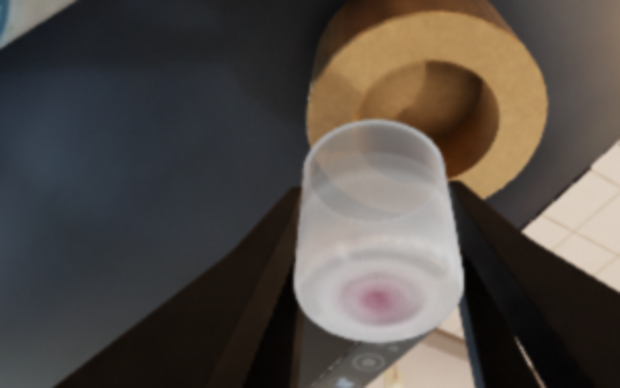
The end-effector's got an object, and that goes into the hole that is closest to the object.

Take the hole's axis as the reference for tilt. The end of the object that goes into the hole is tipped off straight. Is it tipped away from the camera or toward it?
toward
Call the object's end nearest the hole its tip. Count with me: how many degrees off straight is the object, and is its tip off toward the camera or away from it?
3.2 degrees, toward the camera.
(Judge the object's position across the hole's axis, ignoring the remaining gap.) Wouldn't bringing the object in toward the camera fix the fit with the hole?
Yes
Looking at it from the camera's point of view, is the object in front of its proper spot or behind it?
behind
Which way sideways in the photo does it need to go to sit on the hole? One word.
right
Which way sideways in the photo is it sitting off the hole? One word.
left
